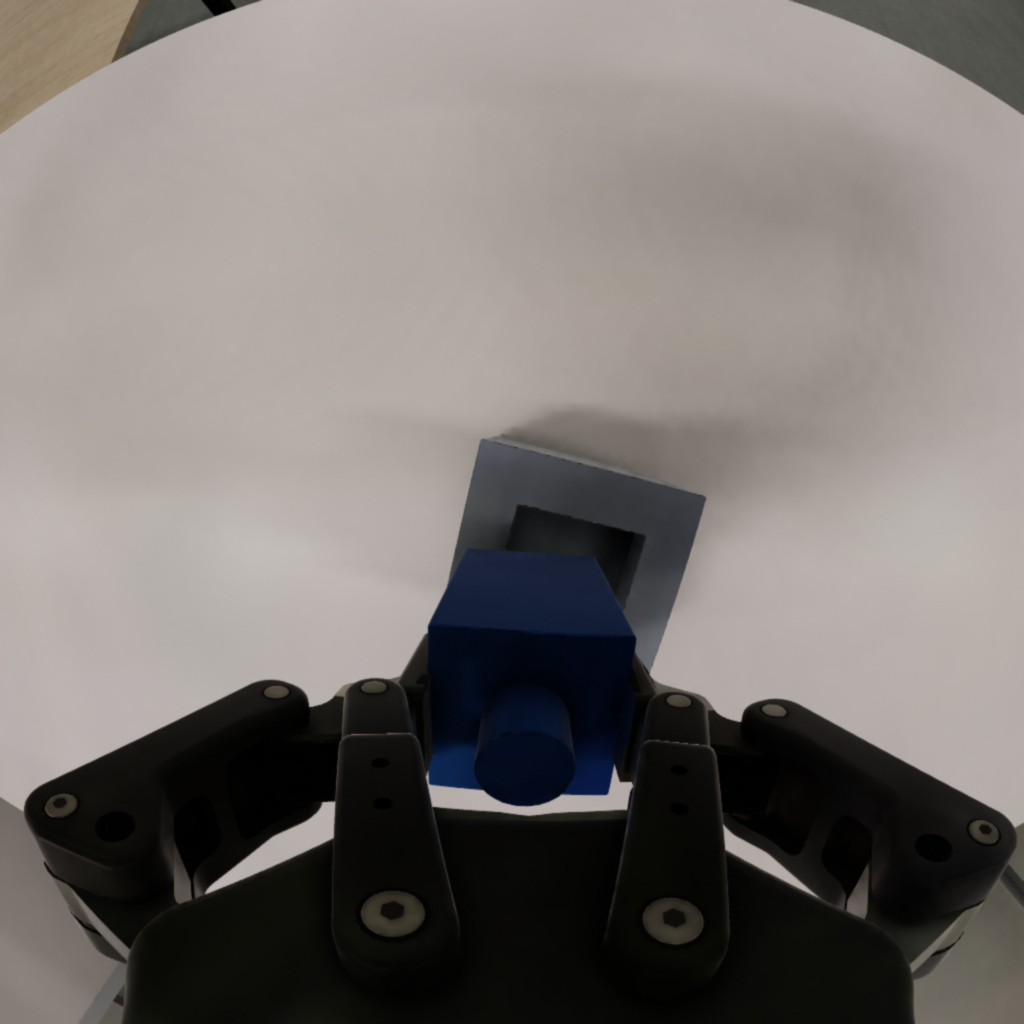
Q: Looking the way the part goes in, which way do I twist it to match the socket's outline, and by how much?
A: Clockwise, 10°
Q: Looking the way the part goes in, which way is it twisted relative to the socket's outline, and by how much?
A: Counterclockwise, 10°
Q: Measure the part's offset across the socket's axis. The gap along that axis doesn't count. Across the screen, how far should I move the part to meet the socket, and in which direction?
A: 15.8 mm to the right
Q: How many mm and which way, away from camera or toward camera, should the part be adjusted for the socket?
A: 3.0 mm toward the camera.
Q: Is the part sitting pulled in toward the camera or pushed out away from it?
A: Pushed out away from the camera, 3.0 mm.
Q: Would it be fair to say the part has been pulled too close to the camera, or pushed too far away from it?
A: pushed
